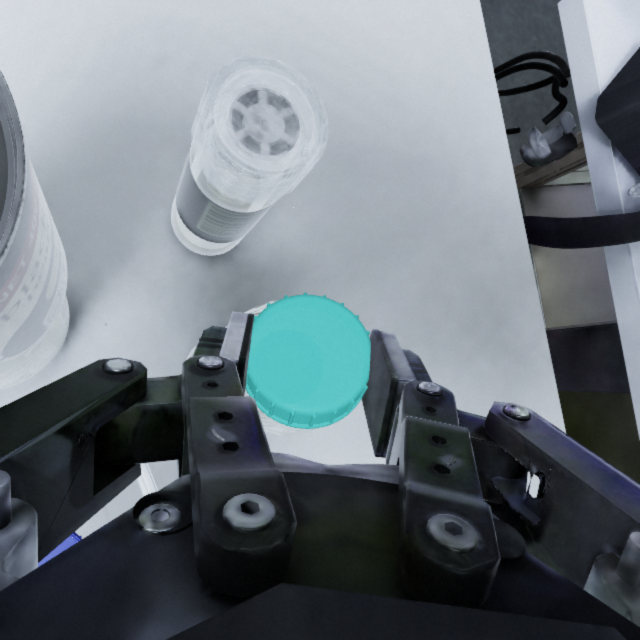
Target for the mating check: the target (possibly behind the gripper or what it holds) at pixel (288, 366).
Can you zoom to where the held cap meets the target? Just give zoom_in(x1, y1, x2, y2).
zoom_in(140, 290, 390, 540)
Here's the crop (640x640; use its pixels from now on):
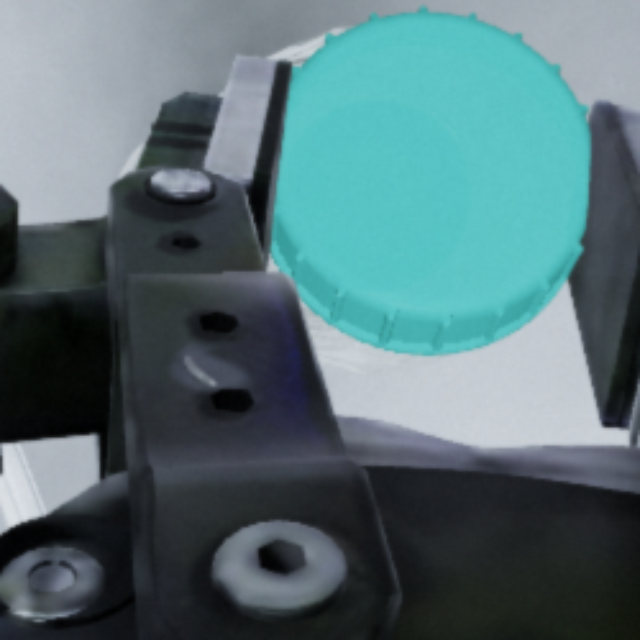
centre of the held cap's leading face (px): [423, 190]
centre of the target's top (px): [381, 196]
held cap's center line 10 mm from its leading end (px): [433, 158]
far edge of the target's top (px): [542, 181]
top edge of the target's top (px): [365, 22]
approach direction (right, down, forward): [-0.35, 0.11, 0.93]
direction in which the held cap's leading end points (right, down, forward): [-0.14, 0.44, 0.89]
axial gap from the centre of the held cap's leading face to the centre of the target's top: 19.3 mm
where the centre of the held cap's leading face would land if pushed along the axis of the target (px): [377, 194]
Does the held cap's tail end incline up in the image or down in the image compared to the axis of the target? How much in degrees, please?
20° up
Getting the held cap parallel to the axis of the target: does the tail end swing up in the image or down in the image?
down
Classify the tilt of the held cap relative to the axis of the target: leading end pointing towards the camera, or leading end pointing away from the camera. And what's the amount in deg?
10° away
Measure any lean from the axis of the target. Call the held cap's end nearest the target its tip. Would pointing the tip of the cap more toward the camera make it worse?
No
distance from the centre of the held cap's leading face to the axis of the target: 0.5 mm
